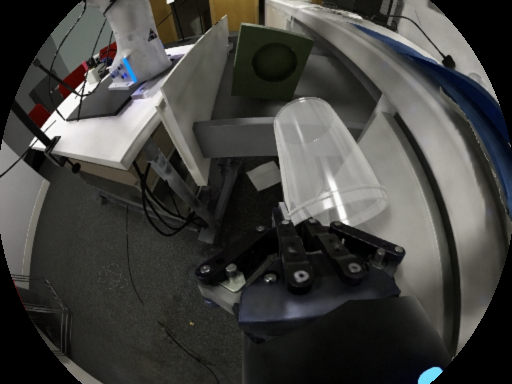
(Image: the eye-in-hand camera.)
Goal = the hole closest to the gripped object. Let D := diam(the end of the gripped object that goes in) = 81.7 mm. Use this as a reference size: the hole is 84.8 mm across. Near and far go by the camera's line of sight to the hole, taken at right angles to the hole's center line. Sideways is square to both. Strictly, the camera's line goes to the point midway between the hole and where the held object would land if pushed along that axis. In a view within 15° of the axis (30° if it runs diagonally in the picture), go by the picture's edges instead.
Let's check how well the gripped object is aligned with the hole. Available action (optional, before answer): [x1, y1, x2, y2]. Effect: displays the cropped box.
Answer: [190, 10, 450, 270]
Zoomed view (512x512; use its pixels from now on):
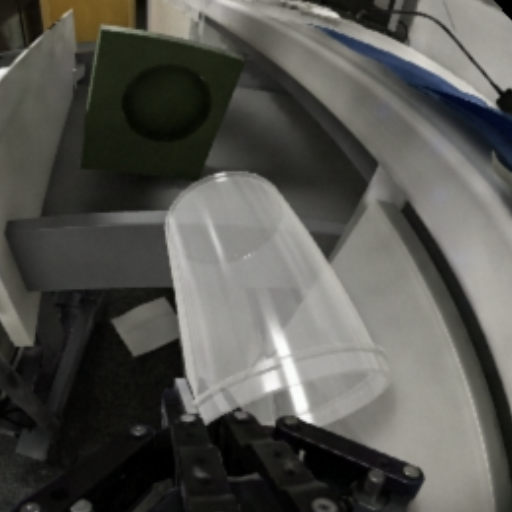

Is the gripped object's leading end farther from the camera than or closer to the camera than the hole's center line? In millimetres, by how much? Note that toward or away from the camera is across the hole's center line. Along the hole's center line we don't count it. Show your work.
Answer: Leading end at (225, 221), hole at (167, 104)
Gap along the axis ≈ 160.0 mm
Pushed straight in, it lands at (175, 118)
Its miss has a component of 15.8 px farther from the camera
Scale that way ≈ 0.91 px/mm
Offset = 15.8 / 0.91 = 17.4 mm
Answer: 17.4 mm farther

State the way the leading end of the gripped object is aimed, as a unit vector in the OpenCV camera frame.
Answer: [-0.11, -0.88, 0.46]
